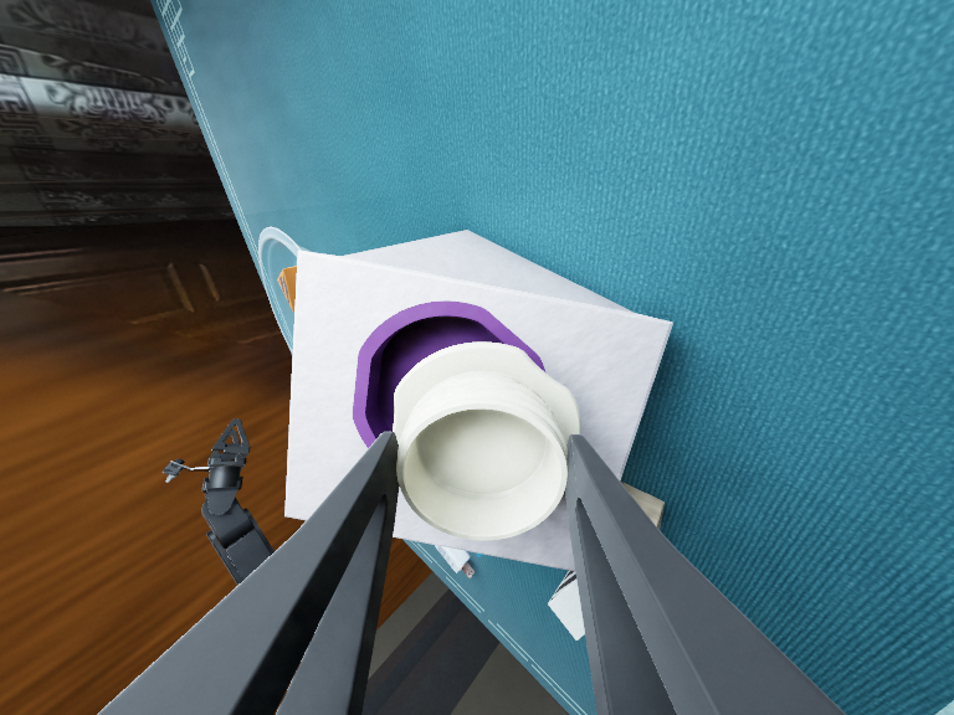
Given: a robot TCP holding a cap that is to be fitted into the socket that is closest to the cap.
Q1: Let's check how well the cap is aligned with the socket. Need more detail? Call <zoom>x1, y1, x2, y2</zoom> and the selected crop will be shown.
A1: <zoom>240, 190, 710, 660</zoom>
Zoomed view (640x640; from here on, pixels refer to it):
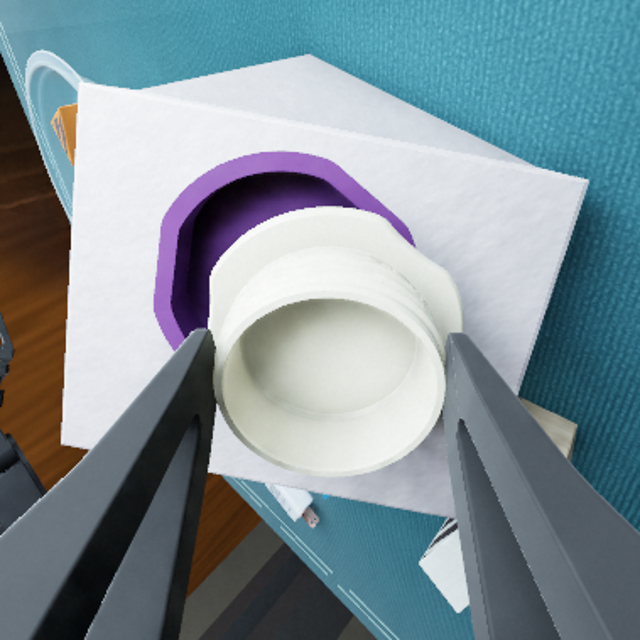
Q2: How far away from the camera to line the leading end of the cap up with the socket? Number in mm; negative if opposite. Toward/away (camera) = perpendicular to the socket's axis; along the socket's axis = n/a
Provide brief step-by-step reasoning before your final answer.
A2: Leading end at [330, 328], socket at [283, 289]
Gap along the axis ≈ 16.0 mm
Pushed straight in, it lands at [331, 302]
Its miss has a component of 3.6 px further from the camera
Scale that way ≈ 3.34 px/mm
Offset = 3.6 / 3.34 = 1.1 mm
So: -1.1
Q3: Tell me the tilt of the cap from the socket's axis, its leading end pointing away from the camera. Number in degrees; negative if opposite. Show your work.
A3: If it were straight, the cap would be seen about 27° from end-on
It's seen about 33° from end-on
Its back end leans 33 - 27 = 6° further from the camera, so its leading end points nearer to the camera
So: -6
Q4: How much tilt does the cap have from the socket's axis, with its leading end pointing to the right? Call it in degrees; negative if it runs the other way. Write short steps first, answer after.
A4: Leading end at [330, 328]
20 mm back along its center line: [329, 384]
If it were straight, that would be at [327, 374]
The difference has a component of 3.5 px to the right
At about 4.96 px/mm, that's 3.5 / 4.96 = 0.7 mm
Its back end leans asin(0.7 / 20) = 2° that way, so its leading end points to the left
So: -2
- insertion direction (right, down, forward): [0.04, -0.24, 0.97]
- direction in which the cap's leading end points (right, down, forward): [0.03, -0.35, 0.94]
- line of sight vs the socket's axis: 23°
